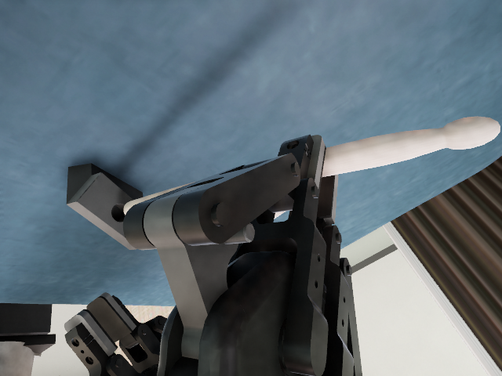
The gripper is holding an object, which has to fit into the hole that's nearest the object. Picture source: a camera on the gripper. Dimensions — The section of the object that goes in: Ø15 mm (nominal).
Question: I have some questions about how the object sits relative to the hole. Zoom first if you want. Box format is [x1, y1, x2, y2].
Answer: [70, 160, 170, 260]
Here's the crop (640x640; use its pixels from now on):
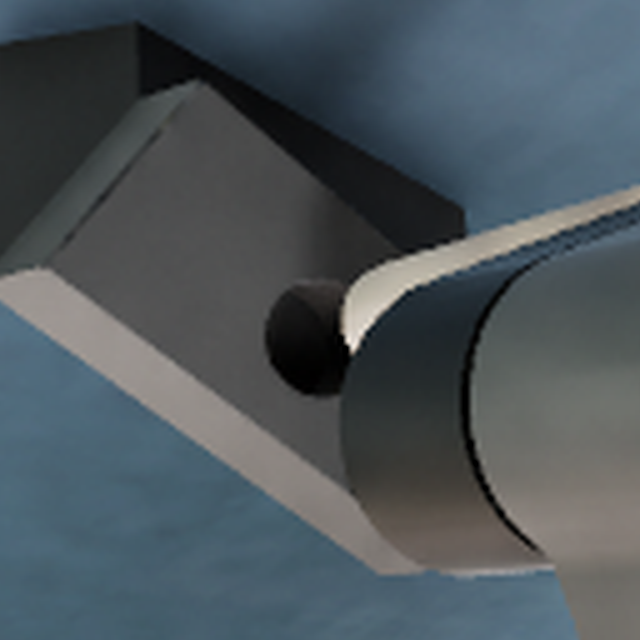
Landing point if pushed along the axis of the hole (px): (344, 331)
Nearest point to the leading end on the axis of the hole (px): (362, 330)
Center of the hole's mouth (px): (322, 338)
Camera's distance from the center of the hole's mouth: 26.6 cm
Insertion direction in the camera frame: [-0.82, 0.16, 0.54]
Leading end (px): (384, 323)

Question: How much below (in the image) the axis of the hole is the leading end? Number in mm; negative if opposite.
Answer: -0.4

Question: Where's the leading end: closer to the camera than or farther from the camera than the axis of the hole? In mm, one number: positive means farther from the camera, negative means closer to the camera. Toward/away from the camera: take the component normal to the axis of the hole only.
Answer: 3.3

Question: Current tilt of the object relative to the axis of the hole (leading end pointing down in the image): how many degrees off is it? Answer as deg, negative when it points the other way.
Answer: 1
